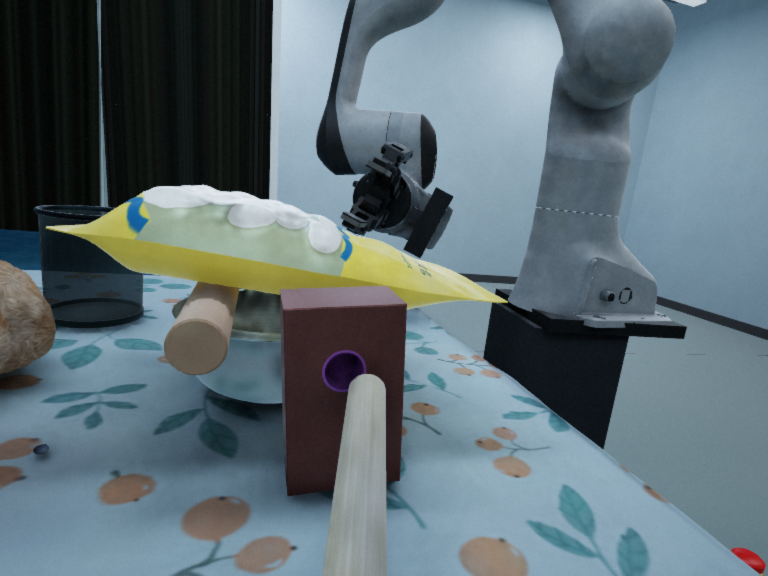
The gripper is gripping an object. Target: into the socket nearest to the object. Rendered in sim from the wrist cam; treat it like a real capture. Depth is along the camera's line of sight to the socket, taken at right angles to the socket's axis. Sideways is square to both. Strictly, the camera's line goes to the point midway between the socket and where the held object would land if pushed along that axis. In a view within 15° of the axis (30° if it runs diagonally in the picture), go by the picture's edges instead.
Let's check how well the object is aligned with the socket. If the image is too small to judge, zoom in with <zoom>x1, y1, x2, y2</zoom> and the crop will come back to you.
<zoom>280, 350, 430, 500</zoom>
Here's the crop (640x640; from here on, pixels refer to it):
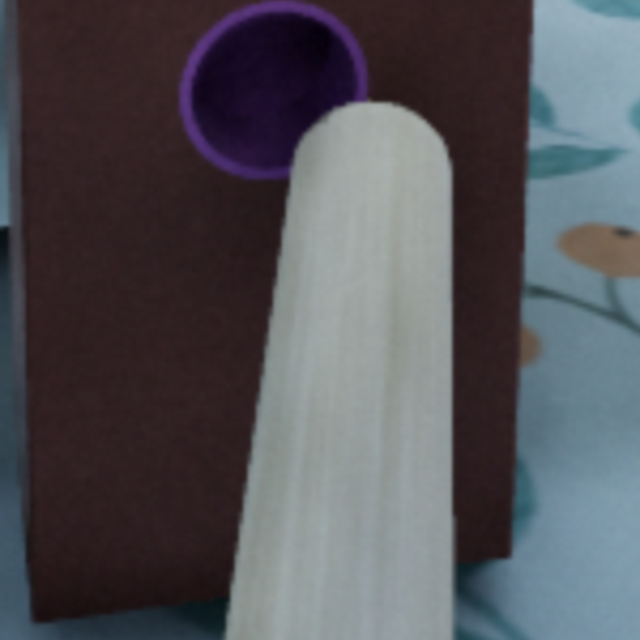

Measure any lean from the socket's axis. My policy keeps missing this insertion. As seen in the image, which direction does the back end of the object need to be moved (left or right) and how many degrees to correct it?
Right, 14 degrees

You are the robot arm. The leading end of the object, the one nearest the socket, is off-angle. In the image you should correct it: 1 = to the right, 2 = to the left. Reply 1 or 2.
2

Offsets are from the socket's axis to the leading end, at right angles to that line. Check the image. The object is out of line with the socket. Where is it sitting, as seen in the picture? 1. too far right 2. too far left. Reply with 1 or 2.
1

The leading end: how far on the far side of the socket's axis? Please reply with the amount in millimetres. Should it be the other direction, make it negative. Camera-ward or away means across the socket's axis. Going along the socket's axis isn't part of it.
+6.9

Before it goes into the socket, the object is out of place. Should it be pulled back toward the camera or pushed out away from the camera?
Pulled back
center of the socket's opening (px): [274, 91]
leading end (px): [371, 170]
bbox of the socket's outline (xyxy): [191, 11, 356, 168]
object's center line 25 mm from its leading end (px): [363, 300]
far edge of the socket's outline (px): [307, 159]
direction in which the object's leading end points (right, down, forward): [0.00, -0.29, 0.96]
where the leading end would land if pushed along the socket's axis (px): [345, 118]
